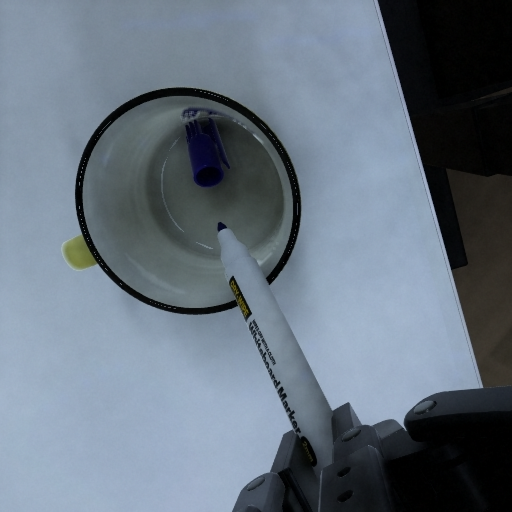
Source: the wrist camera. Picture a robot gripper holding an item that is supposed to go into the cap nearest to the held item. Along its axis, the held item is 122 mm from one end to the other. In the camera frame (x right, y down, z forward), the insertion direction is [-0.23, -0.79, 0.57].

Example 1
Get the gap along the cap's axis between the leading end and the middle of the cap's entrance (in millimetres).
33.3 mm
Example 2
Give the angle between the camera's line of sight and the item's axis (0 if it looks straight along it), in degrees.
49°
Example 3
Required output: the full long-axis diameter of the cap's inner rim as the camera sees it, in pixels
26 px
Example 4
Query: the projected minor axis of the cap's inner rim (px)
19 px
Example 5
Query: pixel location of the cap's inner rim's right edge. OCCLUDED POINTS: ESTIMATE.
(221, 173)
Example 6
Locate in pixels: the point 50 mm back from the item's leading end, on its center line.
(259, 308)
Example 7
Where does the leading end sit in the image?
(219, 222)
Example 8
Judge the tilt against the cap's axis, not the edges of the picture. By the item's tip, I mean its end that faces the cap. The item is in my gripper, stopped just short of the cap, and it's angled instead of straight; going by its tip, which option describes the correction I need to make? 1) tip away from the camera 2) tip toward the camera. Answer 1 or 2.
2
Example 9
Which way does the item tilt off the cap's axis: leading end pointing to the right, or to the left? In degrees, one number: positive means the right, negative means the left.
-9
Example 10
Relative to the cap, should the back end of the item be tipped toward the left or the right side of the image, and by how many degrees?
Toward the left side, 9 degrees
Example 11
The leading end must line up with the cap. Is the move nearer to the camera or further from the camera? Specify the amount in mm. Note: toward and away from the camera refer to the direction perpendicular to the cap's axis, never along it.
further, 1.9 mm
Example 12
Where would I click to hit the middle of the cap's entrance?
(208, 176)
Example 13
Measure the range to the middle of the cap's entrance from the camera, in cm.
22.6 cm
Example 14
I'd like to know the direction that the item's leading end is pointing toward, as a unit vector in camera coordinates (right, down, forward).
[-0.37, -0.73, 0.57]
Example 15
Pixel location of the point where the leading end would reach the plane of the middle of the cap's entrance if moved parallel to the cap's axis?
(207, 174)
